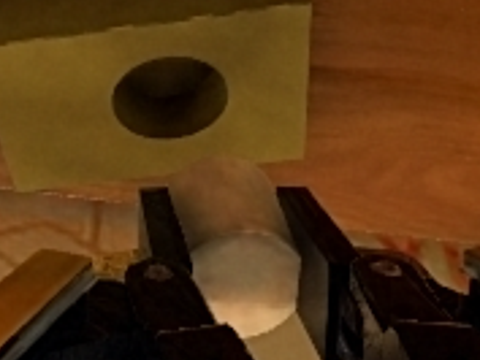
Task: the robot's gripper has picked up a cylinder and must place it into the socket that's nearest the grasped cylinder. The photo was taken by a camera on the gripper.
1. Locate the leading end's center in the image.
(216, 203)
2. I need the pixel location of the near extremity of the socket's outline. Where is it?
(161, 56)
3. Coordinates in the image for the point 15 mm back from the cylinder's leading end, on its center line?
(228, 242)
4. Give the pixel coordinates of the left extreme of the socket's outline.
(112, 109)
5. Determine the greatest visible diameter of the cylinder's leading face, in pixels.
116
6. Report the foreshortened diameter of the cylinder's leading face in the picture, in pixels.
94
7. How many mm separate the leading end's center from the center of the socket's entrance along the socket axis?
27.5 mm
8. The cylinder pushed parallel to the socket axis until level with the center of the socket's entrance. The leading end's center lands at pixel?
(201, 123)
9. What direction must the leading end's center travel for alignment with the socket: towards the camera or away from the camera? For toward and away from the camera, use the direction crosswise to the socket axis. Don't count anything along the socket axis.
towards
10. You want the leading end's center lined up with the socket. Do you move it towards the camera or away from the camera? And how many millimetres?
11.1 mm towards
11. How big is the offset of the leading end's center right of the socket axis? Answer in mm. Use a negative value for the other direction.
7.5
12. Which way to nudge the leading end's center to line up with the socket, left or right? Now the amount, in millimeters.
7.5 mm left
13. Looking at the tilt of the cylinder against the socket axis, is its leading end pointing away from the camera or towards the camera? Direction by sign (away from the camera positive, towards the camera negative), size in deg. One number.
17
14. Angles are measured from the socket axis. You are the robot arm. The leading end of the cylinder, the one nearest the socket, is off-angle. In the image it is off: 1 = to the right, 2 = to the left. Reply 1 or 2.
2
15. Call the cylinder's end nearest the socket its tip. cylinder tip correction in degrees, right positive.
3
